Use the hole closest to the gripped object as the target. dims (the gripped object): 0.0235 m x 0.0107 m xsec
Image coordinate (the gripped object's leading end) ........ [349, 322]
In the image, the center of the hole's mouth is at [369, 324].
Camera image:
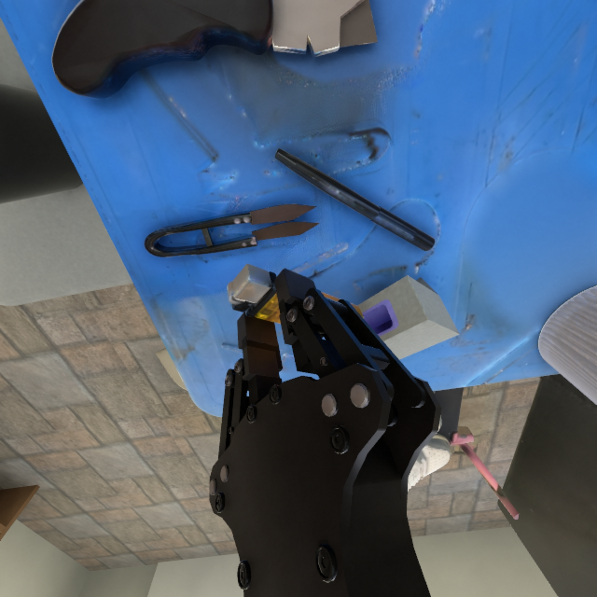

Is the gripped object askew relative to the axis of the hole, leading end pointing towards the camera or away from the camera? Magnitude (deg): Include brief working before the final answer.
If it were straight, the gripped object would be seen about 38° from end-on
It's seen about 40° from end-on
Its back end leans 40 - 38 = 2° away from the camera, so its leading end points towards the camera
So: 2° towards
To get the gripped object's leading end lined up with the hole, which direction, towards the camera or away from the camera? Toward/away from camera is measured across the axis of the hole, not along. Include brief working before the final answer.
Leading end at [349, 322], hole at [369, 324]
Gap along the axis ≈ 8.5 mm
Pushed straight in, it lands at [356, 325]
Its miss has a component of 12.0 px away from the camera
Scale that way ≈ 1.32 px/mm
Offset = 12.0 / 1.32 = 9.1 mm
So: Towards
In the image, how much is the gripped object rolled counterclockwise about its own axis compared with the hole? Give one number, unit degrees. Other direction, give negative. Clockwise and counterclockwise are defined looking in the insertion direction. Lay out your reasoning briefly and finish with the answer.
Across its leading end, its midline runs from [336, 332] to [362, 312]
Matched to the hole, that would run from [335, 330] to [363, 314]
So it's rolled about 6° counterclockwise
So: 6
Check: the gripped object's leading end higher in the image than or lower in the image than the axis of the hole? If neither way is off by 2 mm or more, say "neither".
Lower
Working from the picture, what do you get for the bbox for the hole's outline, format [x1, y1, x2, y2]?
[348, 302, 394, 345]
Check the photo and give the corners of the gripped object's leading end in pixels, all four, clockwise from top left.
[333, 325], [359, 305], [366, 319], [338, 339]
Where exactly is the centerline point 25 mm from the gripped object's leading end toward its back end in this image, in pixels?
[321, 314]
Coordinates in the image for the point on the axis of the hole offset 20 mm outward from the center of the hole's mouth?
[350, 318]
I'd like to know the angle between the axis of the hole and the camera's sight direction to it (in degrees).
34
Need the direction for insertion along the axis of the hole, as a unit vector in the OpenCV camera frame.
[0.72, 0.25, 0.65]
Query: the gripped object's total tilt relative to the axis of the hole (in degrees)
2
